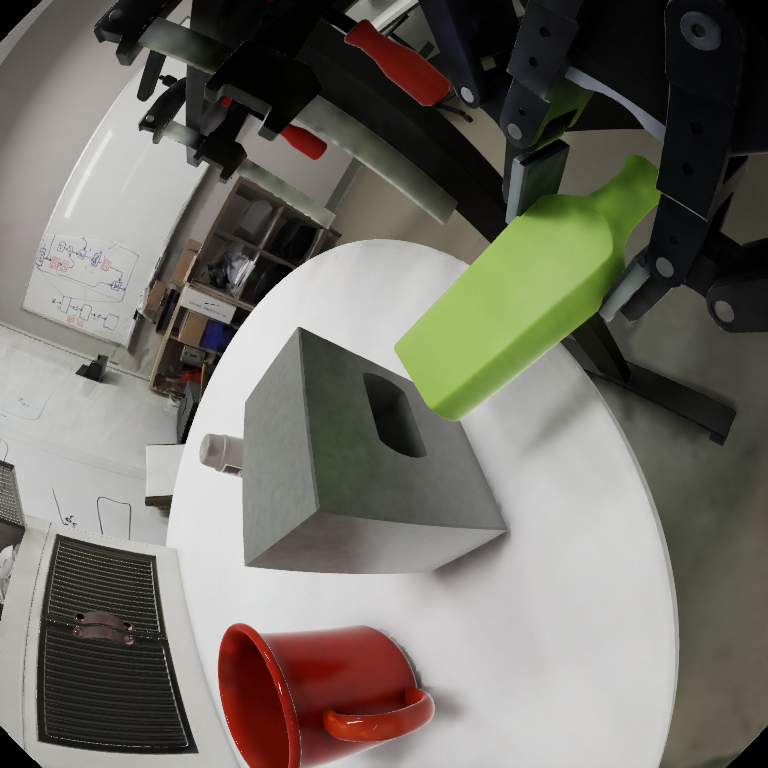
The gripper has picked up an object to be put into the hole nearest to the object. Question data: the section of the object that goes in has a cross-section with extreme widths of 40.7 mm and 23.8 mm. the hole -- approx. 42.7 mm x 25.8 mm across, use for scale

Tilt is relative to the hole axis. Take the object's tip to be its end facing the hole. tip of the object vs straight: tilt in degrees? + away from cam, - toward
-4°
